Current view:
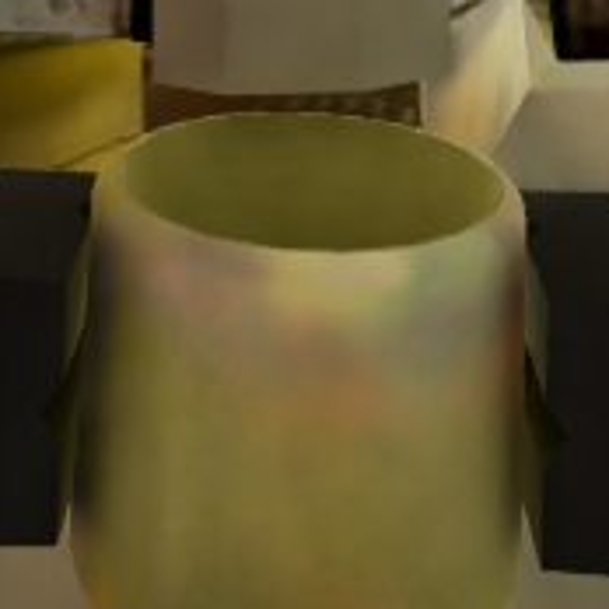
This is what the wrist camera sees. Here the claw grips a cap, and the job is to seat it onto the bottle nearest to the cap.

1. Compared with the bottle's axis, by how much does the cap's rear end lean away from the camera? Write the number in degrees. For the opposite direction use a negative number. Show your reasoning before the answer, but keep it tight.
Leading end at (308, 168)
20 mm back along its center line: (298, 451)
If it were straight, that would be at (319, 467)
The difference has a component of 14.6 px away from the camera
At about 7.12 px/mm, that's 14.6 / 7.12 = 2.1 mm
Its rear end leans asin(2.1 / 20) = 6° that way, so its leading end points towards the camera
Answer: +6

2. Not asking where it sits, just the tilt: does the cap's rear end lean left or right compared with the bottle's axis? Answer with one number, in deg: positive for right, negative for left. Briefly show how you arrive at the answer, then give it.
Leading end at (308, 168)
20 mm back along its center line: (298, 451)
If it were straight, that would be at (319, 467)
The difference has a component of 21.2 px left
At about 13.28 px/mm, that's 21.2 / 13.28 = 1.6 mm
Its rear end leans asin(1.6 / 20) = 5° that way, so its leading end points right
Answer: -5

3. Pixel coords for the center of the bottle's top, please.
(306, 69)

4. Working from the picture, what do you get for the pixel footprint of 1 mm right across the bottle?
10.8

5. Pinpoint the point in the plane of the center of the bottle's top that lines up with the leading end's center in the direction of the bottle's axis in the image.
(305, 88)
